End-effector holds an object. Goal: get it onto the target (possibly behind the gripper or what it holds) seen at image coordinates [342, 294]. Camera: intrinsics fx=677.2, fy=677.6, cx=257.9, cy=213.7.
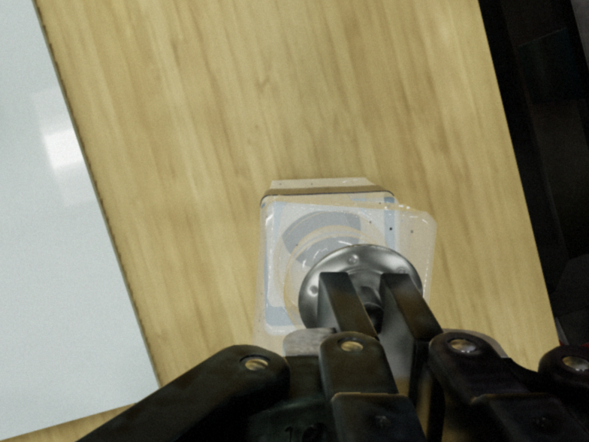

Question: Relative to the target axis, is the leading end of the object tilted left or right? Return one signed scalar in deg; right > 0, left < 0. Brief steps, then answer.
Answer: Leading end at [360, 299]
10 mm back along its center line: [366, 320]
If it were straight, that would be at [364, 308]
The difference has a component of 3.1 px right
At about 4.2 px/mm, that's 3.1 / 4.2 = 0.7 mm
Its rear end leans asin(0.7 / 10) = 4° that way, so its leading end points left
So: -4
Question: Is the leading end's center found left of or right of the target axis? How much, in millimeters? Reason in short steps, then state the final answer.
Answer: Leading end at [360, 299], target at [342, 294]
Gap along the axis ≈ 7.0 mm
Pushed straight on, it lands at [357, 293]
Its miss has a component of 15.4 px right
Scale that way ≈ 3.8 px/mm
Offset = 15.4 / 3.8 = 4.1 mm
So: 4.1 mm right
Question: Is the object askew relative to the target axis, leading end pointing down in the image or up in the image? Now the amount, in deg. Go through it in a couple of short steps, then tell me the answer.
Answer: Leading end at [360, 299]
10 mm back along its center line: [366, 320]
If it were straight, that would be at [364, 308]
The difference has a component of 12.5 px down in the image
At about 4.08 px/mm, that's 12.5 / 4.08 = 3.1 mm
Its rear end leans asin(3.1 / 10) = 18° that way, so its leading end points up in the image
So: 18° up
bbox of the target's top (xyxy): [249, 201, 438, 386]
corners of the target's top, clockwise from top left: [261, 201], [438, 214], [422, 386], [249, 371]
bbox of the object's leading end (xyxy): [298, 243, 422, 350]
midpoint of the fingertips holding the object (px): [361, 308]
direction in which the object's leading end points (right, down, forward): [-0.02, -0.41, 0.91]
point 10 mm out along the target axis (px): [345, 303]
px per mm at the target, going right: 3.8
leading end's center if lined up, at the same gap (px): [344, 300]
